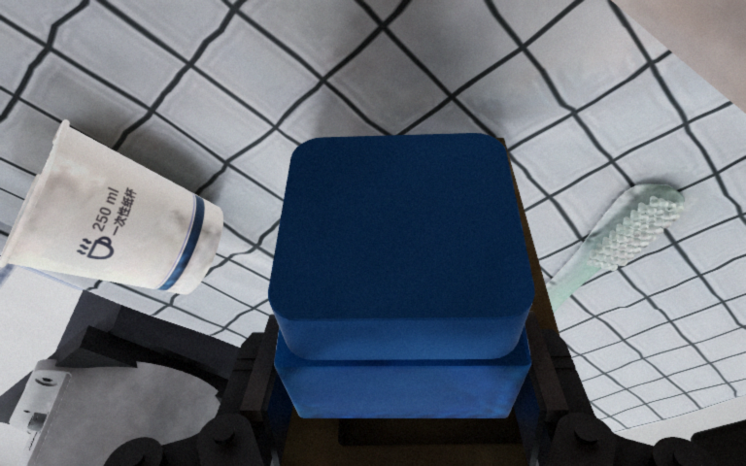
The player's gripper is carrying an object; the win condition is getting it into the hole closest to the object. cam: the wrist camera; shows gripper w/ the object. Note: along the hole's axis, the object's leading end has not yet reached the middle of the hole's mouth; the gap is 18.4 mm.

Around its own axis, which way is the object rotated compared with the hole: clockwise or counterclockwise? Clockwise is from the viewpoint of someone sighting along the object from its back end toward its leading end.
clockwise

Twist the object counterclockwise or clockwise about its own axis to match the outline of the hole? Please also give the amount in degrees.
counterclockwise, 2 degrees

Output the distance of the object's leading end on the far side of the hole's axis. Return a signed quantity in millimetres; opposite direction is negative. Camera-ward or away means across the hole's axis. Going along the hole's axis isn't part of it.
-2.2

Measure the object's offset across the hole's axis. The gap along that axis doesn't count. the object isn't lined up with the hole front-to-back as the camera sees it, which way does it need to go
back, away from the camera

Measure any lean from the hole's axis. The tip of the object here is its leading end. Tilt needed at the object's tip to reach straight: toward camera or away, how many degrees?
Toward, 3°

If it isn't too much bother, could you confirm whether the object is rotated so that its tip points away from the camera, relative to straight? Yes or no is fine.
Yes

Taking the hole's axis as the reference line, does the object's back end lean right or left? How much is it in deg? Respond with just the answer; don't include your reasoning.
left, 1 degree
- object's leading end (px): (401, 323)
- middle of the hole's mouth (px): (434, 348)
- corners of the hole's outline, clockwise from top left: (344, 275), (511, 272), (551, 442), (337, 446)
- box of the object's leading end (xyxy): [297, 246, 510, 418]
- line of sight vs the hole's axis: 29 degrees
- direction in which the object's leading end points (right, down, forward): [0.05, 0.62, 0.78]
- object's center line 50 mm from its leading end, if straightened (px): (404, 223)
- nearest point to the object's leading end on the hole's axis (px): (438, 321)
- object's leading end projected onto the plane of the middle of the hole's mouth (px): (400, 350)
